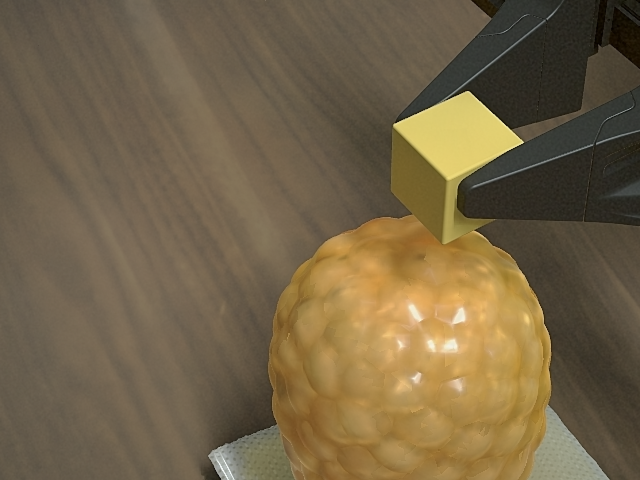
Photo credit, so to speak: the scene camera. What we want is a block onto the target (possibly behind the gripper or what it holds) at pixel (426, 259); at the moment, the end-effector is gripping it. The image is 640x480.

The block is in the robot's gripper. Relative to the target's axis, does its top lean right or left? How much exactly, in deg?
Right, 1°

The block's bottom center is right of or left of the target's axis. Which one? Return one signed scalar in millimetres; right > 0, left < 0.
+6.6

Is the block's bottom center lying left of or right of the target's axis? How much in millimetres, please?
Right, 6.6 mm

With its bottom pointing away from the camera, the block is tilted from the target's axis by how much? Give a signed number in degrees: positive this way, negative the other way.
-1

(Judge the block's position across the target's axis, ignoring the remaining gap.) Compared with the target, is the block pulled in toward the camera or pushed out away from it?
Pushed out
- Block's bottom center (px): (453, 200)
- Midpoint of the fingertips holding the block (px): (432, 175)
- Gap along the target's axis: 22.2 mm
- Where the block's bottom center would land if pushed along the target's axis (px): (450, 255)
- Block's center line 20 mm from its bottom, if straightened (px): (456, 147)
